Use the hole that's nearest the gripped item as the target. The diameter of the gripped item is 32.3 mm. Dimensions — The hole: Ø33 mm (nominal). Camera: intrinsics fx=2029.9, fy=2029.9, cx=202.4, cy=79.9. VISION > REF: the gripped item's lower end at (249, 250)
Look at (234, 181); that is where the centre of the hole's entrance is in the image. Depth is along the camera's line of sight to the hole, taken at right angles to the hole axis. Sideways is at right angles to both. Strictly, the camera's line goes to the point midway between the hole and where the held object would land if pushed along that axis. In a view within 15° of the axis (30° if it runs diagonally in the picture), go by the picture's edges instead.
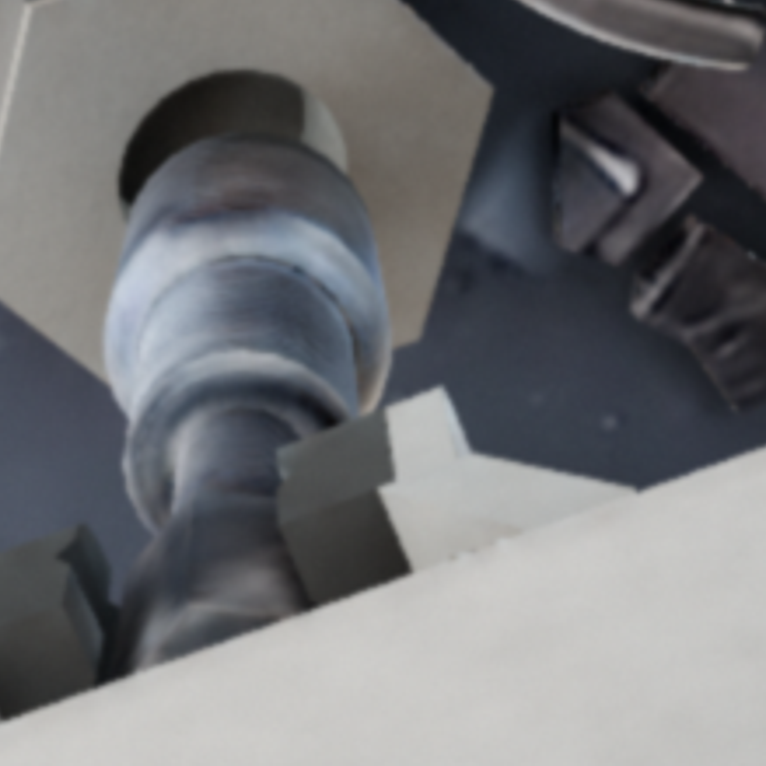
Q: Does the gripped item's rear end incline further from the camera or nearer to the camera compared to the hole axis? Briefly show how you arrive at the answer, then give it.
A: Leading end at (249, 250)
50 mm back along its center line: (245, 401)
If it were straight, that would be at (354, 433)
The difference has a component of 75.6 px nearer to the camera
At about 8.16 px/mm, that's 75.6 / 8.16 = 9.3 mm
Its rear end leans asin(9.3 / 50) = 11° that way, so its leading end points further from the camera
Answer: nearer

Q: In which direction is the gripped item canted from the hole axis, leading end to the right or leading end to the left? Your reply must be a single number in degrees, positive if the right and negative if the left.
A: 9

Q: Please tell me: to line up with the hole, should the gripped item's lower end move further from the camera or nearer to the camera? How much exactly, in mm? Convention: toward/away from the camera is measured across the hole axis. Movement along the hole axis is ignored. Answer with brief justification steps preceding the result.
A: Leading end at (249, 250), hole at (234, 181)
Gap along the axis ≈ 24.5 mm
Pushed straight in, it lands at (210, 182)
Its miss has a component of 11.2 px nearer to the camera
Scale that way ≈ 6.46 px/mm
Offset = 11.2 / 6.46 = 1.7 mm
Answer: 1.7 mm further

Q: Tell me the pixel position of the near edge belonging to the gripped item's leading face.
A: (190, 143)

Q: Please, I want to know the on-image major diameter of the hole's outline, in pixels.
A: 236

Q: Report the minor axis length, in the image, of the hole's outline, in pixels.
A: 213

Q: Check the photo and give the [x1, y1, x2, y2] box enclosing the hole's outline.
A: [118, 69, 347, 289]

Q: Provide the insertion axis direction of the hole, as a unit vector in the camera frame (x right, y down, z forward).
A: [-0.20, -0.31, 0.93]

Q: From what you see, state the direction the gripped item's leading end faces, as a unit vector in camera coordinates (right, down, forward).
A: [0.03, -0.24, 0.97]

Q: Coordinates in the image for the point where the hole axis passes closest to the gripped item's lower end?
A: (275, 249)
